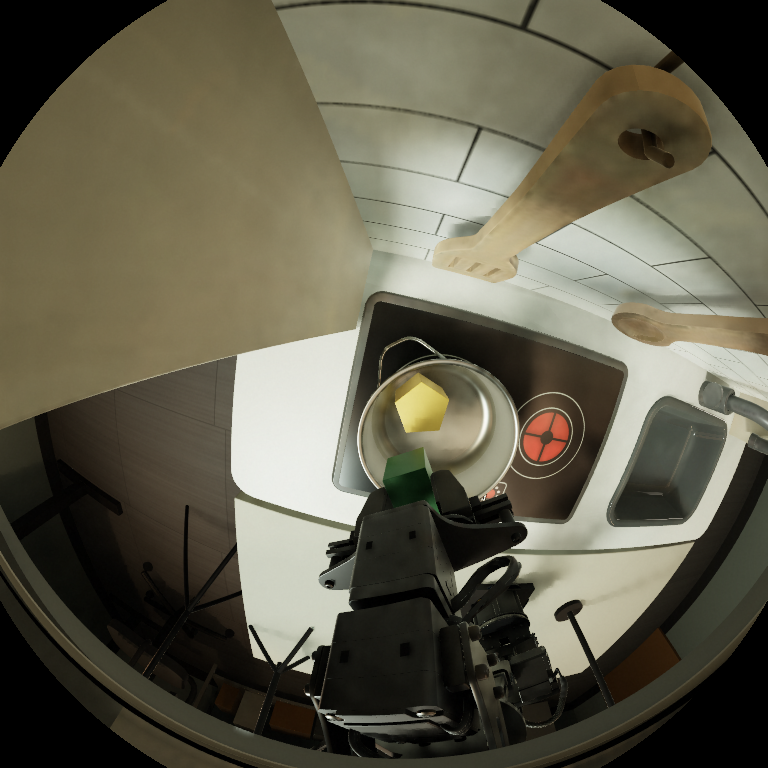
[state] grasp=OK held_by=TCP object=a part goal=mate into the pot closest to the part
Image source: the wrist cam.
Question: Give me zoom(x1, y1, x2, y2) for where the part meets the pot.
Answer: zoom(270, 290, 600, 620)
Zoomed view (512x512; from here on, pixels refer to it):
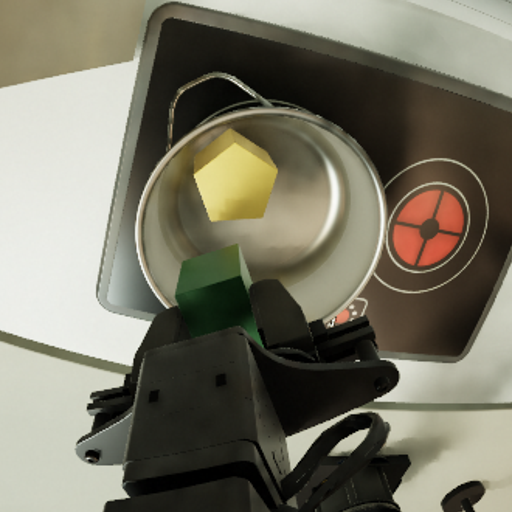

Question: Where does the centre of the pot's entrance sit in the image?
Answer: (265, 237)

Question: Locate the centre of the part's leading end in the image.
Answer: (224, 289)

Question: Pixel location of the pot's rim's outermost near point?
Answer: (243, 115)

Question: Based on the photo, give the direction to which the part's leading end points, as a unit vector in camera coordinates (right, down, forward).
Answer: [0.09, -0.13, 0.99]

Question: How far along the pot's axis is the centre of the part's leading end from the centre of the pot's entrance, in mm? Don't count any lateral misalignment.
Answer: 13 mm

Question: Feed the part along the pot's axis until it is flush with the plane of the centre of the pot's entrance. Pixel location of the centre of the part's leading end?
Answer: (223, 276)

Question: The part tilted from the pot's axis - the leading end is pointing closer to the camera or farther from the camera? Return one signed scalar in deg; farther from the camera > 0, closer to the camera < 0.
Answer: +5

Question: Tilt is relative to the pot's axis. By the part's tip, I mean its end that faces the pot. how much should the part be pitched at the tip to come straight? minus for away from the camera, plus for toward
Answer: +5°

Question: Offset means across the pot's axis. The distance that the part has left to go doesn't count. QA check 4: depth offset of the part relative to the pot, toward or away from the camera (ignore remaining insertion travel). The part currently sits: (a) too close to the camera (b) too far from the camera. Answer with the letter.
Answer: b

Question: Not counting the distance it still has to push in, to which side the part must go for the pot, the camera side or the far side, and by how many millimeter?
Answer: To the camera side, 16 mm.

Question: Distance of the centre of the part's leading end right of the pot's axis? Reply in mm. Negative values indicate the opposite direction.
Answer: -23
